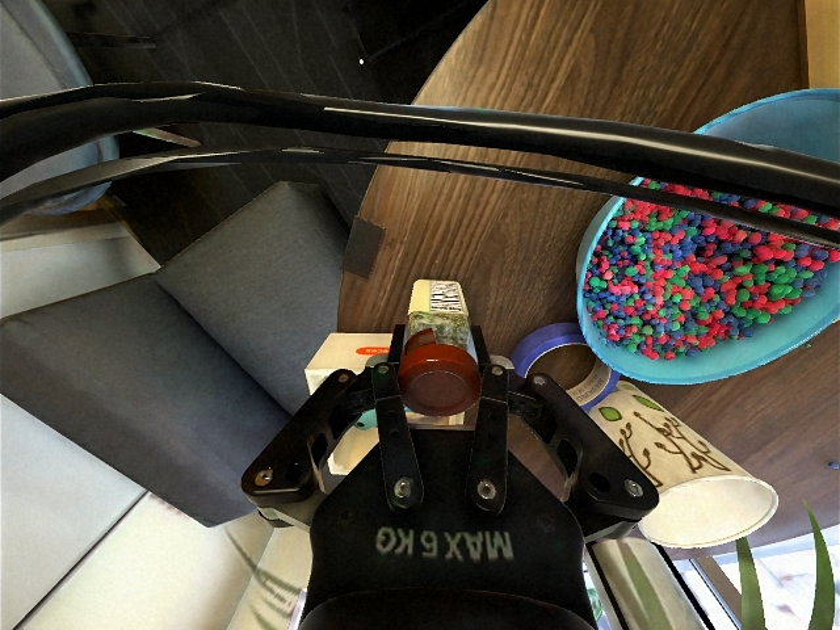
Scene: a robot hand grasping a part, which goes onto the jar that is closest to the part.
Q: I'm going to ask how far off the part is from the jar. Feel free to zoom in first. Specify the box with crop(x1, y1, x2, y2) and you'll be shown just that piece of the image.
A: crop(390, 300, 530, 440)
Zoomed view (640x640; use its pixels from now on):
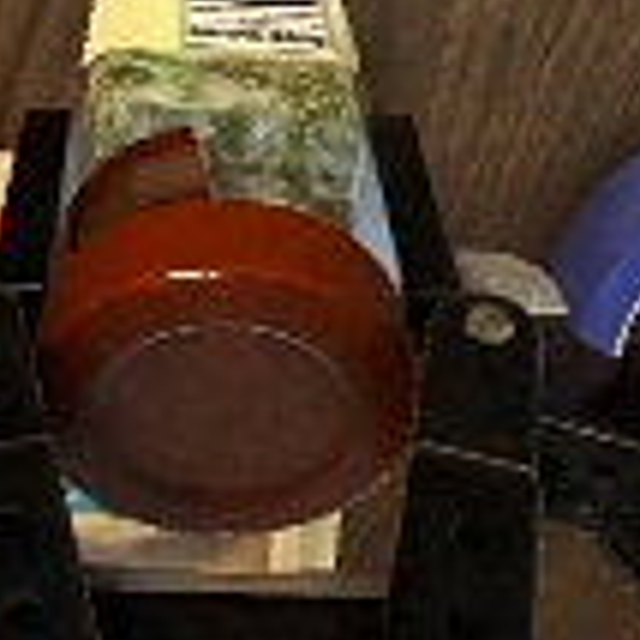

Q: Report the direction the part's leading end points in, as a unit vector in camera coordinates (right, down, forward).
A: [0.04, -0.55, 0.83]

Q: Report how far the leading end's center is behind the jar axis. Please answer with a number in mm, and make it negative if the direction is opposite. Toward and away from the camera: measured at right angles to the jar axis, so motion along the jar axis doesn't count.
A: -1.8

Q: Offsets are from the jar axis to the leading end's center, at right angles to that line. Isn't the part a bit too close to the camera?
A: Yes

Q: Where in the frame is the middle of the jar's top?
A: (217, 309)

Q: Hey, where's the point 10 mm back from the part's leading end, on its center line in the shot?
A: (221, 405)

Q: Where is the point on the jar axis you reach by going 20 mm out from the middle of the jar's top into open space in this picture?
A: (221, 419)

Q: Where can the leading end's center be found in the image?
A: (219, 339)

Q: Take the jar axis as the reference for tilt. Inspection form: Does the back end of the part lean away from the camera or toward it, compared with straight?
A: The back end leans 8° away from the camera.

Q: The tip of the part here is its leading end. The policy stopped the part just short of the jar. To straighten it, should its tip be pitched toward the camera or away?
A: Its tip should be pitched away from the camera.
